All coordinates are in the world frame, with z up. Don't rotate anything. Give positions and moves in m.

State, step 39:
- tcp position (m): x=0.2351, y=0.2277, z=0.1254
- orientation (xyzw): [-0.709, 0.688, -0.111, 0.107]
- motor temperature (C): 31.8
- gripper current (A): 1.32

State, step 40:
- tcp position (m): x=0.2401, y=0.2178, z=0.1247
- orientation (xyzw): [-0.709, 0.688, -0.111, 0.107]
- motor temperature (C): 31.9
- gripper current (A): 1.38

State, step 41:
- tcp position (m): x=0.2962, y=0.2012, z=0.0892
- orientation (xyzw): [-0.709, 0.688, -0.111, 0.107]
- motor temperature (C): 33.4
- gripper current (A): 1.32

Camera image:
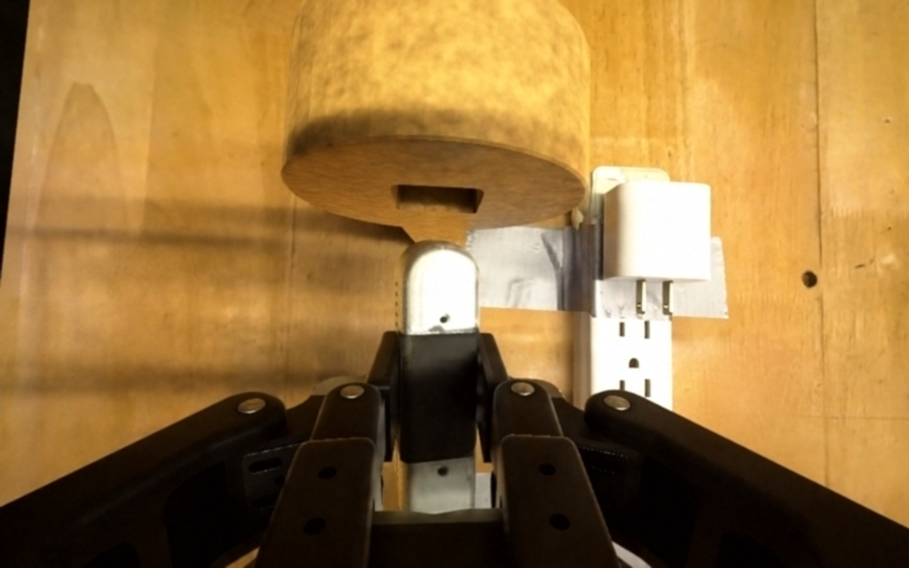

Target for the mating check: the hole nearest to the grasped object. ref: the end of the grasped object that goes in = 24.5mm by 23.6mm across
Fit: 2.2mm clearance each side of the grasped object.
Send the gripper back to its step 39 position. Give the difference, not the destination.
x=-0.0611, y=0.0265, z=0.0362
